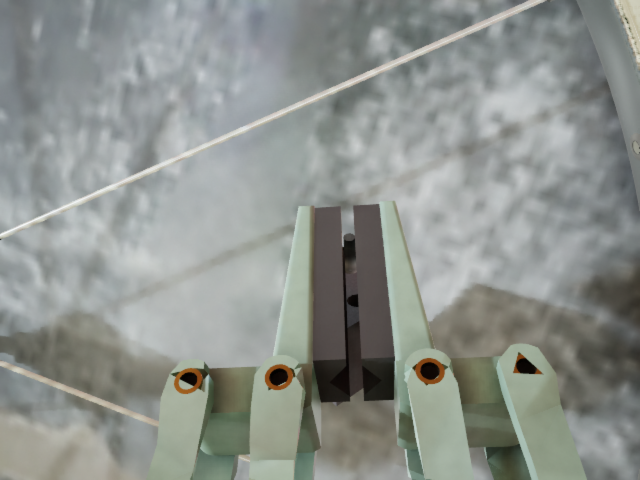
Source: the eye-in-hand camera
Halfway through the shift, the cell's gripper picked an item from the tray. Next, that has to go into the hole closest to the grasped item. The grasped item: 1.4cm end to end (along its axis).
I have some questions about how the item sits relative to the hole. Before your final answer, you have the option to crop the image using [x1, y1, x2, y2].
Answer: [290, 200, 410, 320]
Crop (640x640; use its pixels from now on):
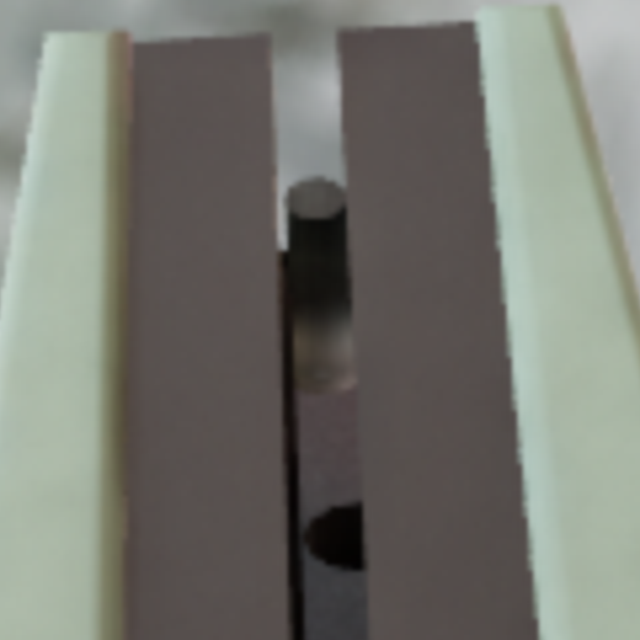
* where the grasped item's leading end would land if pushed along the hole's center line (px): (331, 515)
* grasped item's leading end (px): (324, 367)
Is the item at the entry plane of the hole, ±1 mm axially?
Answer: no
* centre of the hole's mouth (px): (361, 536)
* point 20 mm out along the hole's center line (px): (349, 252)
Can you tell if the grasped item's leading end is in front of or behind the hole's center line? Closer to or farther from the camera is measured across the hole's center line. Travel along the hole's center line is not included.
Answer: behind
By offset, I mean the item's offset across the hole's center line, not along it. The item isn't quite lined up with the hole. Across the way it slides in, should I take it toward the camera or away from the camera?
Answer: toward
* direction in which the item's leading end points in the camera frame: [0.08, 0.74, 0.67]
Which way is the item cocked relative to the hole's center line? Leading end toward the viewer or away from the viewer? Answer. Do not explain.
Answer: away
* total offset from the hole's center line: 2.9 mm
